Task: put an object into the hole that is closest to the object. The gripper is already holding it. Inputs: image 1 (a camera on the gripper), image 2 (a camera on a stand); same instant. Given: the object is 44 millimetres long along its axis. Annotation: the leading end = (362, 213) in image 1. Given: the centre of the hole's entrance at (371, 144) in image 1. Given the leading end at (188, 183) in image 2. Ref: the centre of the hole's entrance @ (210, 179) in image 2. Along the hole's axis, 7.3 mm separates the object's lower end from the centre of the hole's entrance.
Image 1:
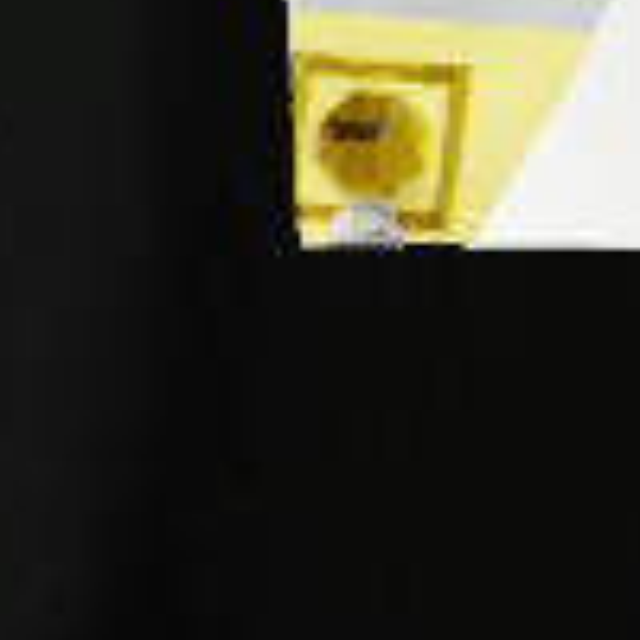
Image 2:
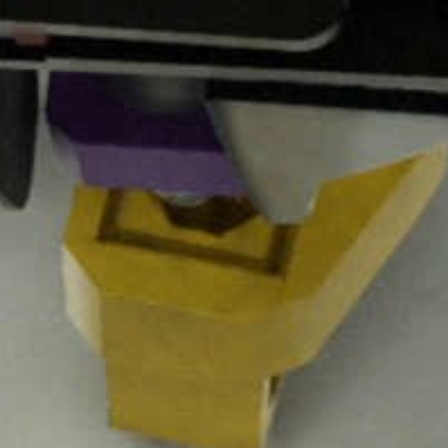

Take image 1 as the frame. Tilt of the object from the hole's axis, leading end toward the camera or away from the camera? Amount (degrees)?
Toward, 7.8°

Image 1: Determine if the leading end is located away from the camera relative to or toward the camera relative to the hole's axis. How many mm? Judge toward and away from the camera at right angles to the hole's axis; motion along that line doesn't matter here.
Away, 5 mm

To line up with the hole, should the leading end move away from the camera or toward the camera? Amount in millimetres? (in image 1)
Toward, 5 mm
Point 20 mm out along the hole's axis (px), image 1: (390, 223)
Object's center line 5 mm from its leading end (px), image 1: (364, 240)
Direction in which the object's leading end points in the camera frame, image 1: [-0.02, -0.45, 0.89]
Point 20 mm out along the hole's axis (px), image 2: (211, 78)
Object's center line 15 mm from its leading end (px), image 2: (179, 125)
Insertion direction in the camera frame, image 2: [0.02, 0.47, 0.88]
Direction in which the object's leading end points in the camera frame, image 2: [0.09, 0.35, 0.93]
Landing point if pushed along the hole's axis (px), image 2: (188, 217)
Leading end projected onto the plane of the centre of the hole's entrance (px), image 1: (356, 185)
